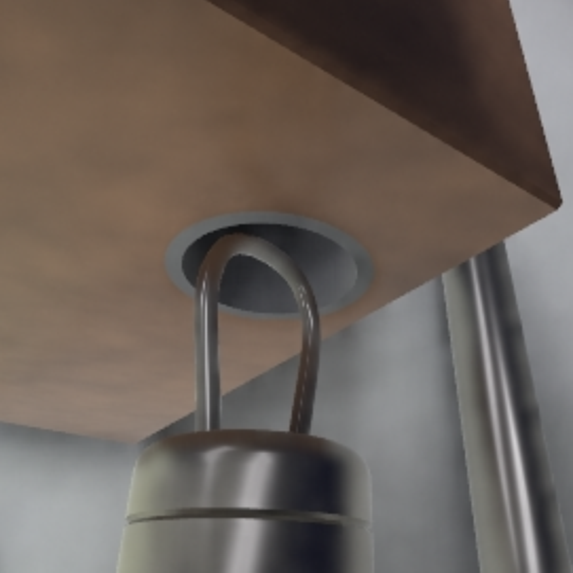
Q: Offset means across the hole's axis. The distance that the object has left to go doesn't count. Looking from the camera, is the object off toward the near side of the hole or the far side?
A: Near side
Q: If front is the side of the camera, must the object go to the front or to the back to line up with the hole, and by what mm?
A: To the back, 8 mm.
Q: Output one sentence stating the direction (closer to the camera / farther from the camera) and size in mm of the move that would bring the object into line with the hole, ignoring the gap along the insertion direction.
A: Move it 8 mm farther from the camera.
